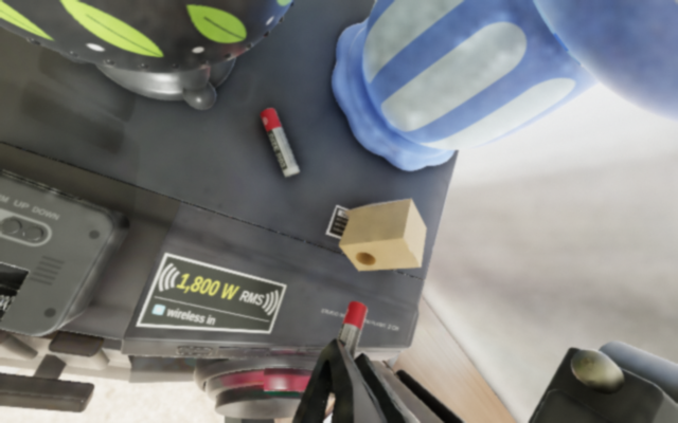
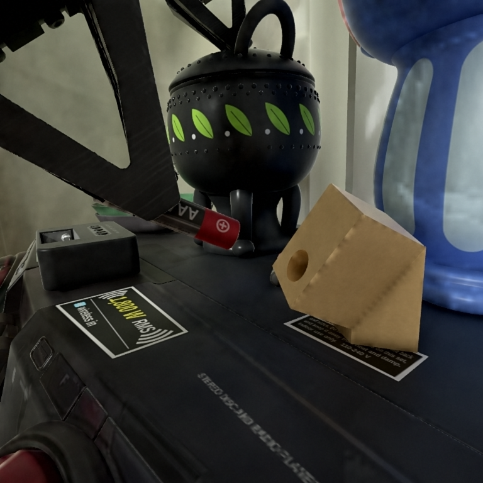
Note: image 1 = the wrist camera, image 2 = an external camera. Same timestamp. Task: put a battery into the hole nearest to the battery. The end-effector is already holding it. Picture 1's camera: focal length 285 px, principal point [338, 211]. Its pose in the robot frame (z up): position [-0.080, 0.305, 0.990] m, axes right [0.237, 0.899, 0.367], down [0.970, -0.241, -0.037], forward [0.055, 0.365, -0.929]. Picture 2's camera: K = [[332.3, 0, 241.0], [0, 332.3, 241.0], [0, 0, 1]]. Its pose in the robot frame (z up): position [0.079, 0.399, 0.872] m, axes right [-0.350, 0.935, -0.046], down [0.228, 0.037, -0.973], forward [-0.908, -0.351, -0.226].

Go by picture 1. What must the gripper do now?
Move the battery 4 mm to the left. Then slide it straight in.
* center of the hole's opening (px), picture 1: [365, 258]
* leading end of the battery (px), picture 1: [359, 303]
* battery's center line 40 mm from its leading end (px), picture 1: [334, 383]
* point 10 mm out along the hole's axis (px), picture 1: [361, 272]
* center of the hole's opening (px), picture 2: [297, 265]
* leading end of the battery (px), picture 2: [236, 236]
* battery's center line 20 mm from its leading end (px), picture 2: [179, 215]
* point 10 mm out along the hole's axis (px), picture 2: [275, 256]
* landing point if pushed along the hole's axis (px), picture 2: [303, 264]
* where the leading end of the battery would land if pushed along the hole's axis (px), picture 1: [371, 261]

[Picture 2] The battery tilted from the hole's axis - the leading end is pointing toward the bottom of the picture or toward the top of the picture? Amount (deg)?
up, 1°
